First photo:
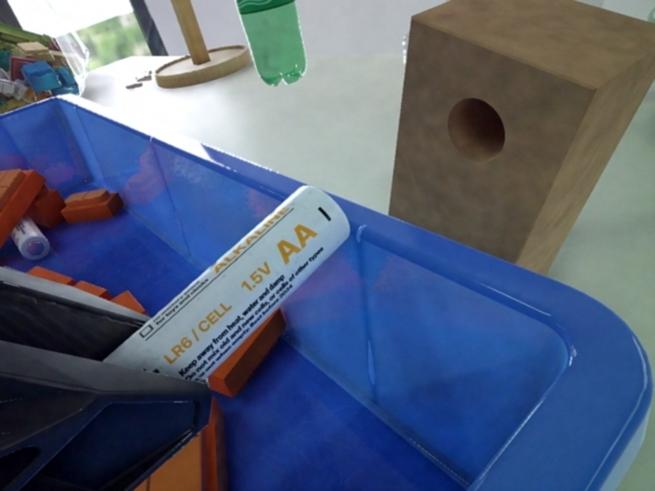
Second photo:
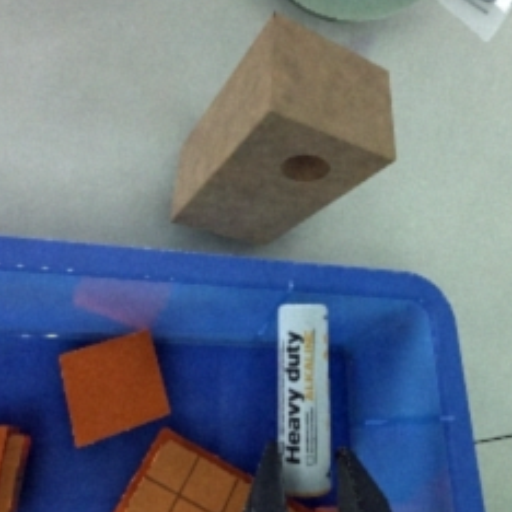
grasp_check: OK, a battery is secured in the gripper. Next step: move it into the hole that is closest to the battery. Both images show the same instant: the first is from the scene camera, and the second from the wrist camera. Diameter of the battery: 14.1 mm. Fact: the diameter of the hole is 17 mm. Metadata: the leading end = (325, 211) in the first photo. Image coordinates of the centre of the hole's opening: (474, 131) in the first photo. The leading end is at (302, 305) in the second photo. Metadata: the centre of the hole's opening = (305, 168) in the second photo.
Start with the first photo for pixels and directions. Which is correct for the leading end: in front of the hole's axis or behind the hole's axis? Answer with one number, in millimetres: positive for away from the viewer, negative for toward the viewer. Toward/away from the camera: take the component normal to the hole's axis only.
-0.5
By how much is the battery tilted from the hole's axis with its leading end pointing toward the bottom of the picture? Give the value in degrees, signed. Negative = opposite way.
-11
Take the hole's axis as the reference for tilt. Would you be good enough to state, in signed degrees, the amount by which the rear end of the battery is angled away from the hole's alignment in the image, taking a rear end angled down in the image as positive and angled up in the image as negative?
+11°
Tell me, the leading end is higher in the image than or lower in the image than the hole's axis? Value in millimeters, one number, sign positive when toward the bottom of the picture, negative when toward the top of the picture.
-2.1
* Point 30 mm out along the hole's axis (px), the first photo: (392, 182)
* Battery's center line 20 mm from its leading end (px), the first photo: (255, 277)
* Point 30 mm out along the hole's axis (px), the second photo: (304, 249)
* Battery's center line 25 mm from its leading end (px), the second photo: (303, 395)
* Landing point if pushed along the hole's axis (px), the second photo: (304, 165)
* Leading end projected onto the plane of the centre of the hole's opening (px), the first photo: (472, 123)
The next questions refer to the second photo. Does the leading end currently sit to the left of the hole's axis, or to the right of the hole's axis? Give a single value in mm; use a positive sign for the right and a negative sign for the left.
-0.2
